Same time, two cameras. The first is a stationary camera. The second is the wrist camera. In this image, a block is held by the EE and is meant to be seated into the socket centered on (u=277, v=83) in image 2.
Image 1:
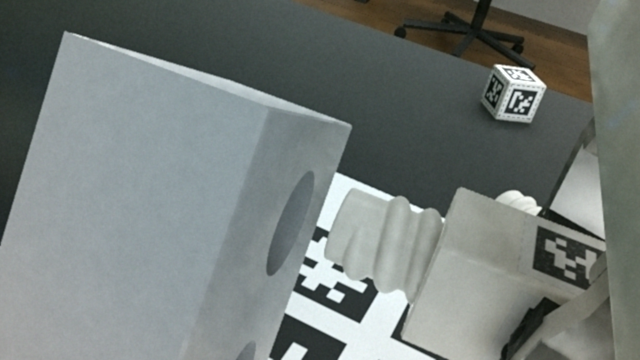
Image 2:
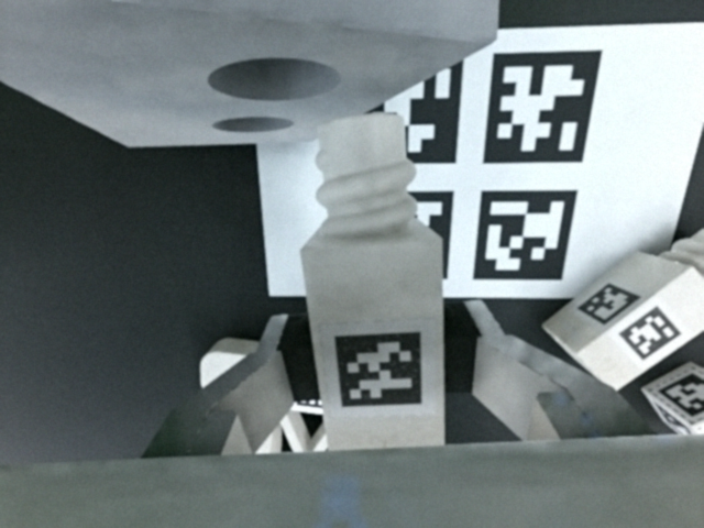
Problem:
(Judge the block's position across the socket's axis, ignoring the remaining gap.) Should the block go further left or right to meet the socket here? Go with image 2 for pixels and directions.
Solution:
left
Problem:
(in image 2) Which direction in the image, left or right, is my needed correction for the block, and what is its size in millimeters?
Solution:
Left, 17 mm
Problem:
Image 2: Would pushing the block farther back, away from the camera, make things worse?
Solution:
Yes
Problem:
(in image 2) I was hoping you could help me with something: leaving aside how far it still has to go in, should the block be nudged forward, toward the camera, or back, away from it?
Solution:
forward
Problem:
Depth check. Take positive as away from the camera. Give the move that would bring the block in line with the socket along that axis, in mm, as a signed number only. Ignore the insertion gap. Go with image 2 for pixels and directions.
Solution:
-5
